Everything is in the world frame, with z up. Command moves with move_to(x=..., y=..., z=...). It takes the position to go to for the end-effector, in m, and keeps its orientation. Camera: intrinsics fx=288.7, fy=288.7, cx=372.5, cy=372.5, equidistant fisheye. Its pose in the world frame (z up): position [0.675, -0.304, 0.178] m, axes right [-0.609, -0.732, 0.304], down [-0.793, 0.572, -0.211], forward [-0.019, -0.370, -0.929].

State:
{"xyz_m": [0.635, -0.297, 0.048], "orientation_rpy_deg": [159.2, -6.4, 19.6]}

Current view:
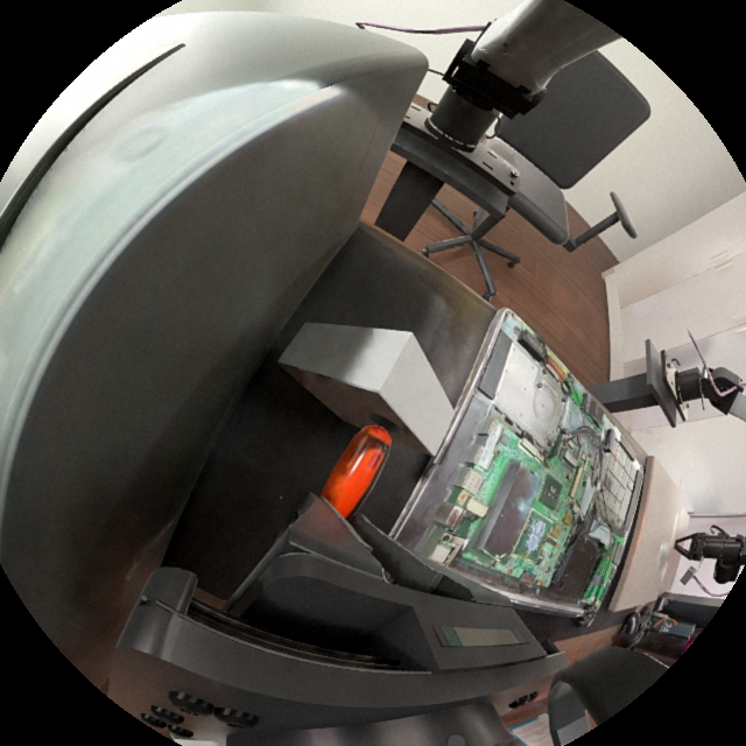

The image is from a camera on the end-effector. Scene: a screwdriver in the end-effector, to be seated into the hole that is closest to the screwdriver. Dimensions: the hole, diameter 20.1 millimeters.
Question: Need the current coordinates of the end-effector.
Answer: [0.635, -0.297, 0.048]
